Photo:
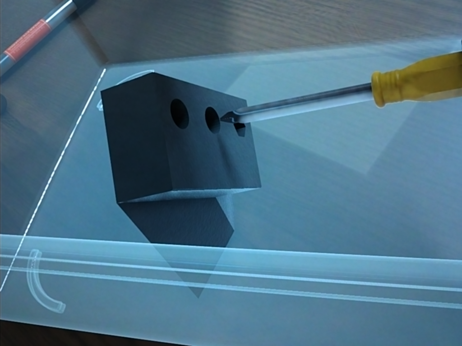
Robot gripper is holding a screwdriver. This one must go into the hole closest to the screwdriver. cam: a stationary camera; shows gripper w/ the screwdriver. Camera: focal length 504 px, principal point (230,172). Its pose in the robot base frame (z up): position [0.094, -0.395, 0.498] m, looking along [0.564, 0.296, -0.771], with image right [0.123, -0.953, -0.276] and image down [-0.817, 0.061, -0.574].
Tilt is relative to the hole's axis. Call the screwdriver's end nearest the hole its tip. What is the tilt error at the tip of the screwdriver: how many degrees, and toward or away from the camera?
2° toward the camera

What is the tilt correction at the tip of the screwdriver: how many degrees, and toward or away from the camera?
2° away from the camera

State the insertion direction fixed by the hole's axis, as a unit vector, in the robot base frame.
[0.00, 0.97, -0.24]

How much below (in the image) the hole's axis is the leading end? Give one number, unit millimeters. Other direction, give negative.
0

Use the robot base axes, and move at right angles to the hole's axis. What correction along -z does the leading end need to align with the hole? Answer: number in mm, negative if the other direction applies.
0

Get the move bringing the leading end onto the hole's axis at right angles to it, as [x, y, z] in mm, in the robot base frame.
[0.6, 0.0, 0.1]

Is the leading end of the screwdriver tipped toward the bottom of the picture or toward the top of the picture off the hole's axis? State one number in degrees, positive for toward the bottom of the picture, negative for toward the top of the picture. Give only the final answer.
-5

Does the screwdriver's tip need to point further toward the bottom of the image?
Yes

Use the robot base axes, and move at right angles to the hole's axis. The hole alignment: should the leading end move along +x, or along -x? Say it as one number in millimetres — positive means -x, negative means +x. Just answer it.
-1

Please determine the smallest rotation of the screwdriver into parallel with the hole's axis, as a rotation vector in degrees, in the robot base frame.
[-5, 0, 1]
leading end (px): (220,119)
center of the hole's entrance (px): (212,120)
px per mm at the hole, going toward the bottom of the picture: 3.1
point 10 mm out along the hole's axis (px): (239,112)
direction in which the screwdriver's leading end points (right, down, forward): [-0.90, 0.13, 0.42]
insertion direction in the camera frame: [-0.86, 0.20, 0.47]
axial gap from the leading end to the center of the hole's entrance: 3 mm
